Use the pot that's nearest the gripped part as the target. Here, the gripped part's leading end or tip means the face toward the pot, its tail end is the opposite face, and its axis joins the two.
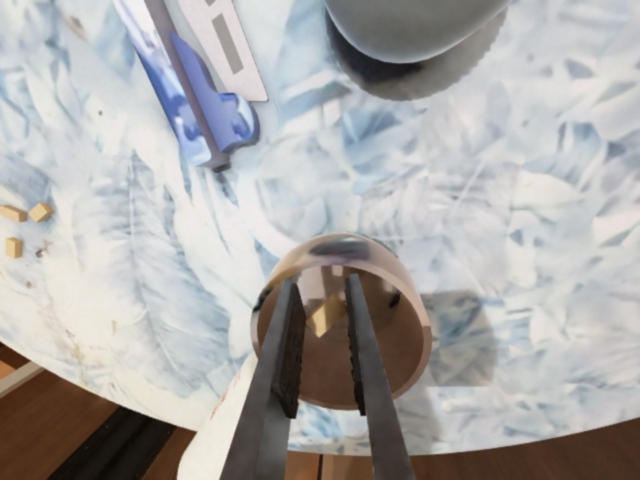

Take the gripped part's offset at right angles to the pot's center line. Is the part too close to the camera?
Yes.

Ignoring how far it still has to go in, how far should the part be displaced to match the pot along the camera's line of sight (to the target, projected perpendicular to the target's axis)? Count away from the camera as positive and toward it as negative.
+20.7 mm

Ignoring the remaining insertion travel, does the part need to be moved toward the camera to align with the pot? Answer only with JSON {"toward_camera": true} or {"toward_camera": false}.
{"toward_camera": false}

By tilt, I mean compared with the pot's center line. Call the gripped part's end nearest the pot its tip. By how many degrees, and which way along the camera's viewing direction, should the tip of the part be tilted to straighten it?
11° toward the camera

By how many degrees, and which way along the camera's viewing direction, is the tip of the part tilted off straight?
11° away from the camera

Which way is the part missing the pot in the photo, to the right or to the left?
It's missing it to the left.
